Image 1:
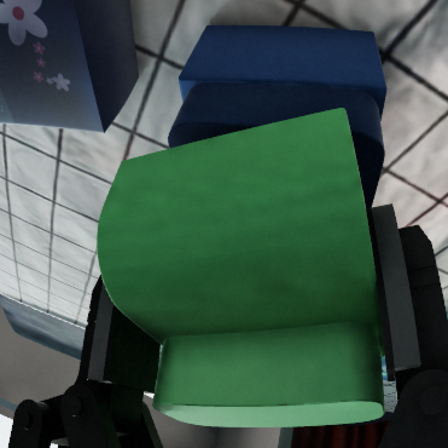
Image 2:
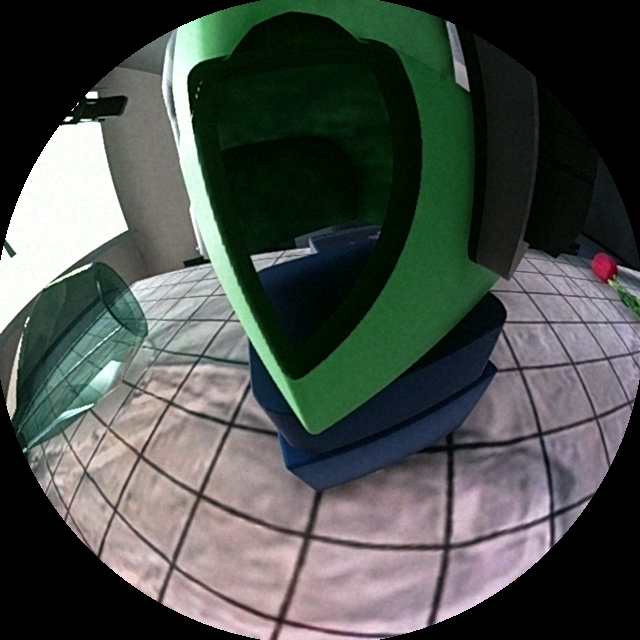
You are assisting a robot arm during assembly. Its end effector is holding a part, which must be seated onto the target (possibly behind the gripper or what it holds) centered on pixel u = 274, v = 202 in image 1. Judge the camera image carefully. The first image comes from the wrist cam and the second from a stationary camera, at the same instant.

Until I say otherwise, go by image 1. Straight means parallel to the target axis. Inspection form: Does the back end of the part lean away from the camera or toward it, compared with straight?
The back end leans 3° toward the camera.

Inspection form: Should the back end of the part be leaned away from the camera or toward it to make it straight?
The back end should be leaned 3° away from the camera.

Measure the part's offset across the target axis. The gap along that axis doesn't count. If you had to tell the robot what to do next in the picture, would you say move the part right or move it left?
I'd say move it right.

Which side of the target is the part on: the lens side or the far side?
the far side

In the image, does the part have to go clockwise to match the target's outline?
Yes.

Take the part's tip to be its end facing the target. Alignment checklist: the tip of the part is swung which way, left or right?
left
